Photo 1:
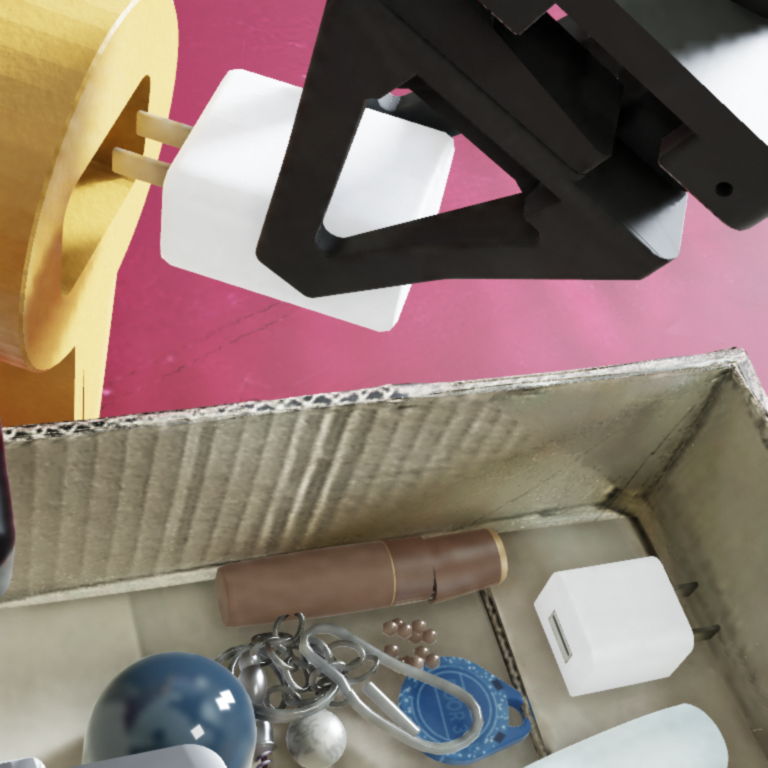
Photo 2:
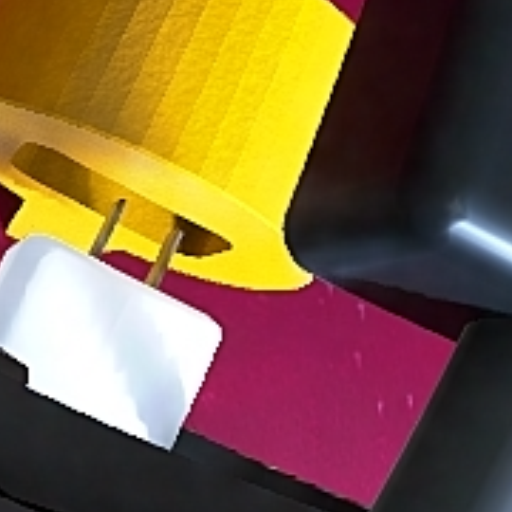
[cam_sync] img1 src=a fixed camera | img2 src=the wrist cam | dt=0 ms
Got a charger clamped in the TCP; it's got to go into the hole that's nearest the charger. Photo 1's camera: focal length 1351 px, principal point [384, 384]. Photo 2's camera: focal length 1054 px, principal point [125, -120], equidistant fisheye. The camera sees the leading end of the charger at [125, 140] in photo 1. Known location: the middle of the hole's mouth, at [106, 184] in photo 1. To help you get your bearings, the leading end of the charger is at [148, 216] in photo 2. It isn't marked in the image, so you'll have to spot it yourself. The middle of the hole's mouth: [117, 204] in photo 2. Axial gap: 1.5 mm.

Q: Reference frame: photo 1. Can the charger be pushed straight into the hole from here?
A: Not yet. Tilt the charger's tail end 3° away from the camera, pivoting on its leading end. Move the charger 9.9 mm down in the image and 3.2 mm away from the camera. Then slide it straight in.
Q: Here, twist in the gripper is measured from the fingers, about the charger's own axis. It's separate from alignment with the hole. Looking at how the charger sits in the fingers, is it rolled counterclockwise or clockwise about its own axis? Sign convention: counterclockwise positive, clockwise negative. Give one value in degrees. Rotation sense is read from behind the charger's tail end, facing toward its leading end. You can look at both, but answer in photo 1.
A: 2
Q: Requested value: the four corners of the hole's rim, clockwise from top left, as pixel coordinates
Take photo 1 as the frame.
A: [152, 61], [142, 169], [59, 309], [63, 203]
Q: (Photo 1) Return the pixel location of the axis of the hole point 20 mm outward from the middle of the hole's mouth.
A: [197, 216]
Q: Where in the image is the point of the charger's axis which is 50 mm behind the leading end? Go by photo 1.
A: [356, 213]
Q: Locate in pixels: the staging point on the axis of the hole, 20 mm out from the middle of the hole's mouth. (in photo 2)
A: [75, 292]
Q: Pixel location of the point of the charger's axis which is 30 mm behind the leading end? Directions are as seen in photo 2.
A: [82, 353]
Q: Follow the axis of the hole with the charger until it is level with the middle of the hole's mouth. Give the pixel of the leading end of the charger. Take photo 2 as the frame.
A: [151, 209]
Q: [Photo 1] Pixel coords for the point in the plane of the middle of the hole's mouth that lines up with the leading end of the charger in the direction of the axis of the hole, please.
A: [118, 137]
